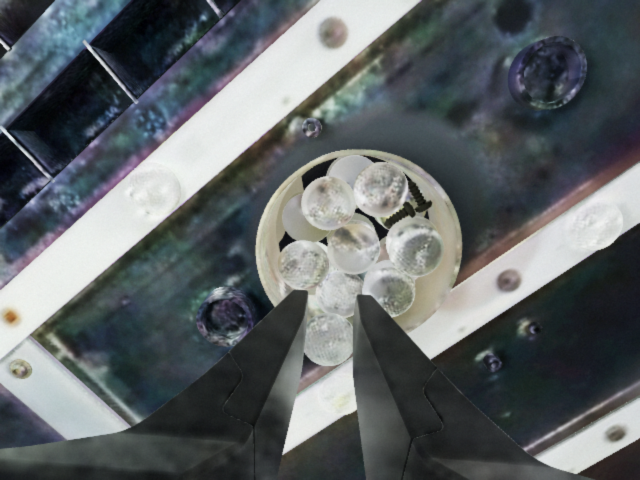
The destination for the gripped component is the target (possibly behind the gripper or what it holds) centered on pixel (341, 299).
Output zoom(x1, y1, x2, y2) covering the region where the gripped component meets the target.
zoom(240, 250, 400, 410)
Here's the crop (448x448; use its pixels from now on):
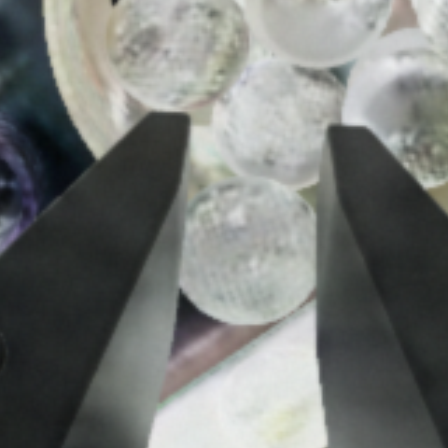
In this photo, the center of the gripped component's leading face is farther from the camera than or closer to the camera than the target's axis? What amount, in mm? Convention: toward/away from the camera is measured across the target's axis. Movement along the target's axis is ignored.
Farther, 8 mm
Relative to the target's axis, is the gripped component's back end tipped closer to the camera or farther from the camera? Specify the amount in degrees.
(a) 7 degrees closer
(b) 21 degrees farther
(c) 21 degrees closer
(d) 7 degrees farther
a
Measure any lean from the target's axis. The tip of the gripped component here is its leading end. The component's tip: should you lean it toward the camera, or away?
toward
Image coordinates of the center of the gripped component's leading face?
(247, 246)
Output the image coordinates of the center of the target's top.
(284, 137)
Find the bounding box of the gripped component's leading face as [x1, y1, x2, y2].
[170, 173, 324, 318]
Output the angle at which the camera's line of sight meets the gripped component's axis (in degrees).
24 degrees
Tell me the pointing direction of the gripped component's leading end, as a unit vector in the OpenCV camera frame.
[0.01, -0.17, 0.99]
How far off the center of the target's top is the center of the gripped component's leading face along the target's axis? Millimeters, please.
8 mm
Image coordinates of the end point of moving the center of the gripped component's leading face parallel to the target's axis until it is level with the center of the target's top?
(246, 207)
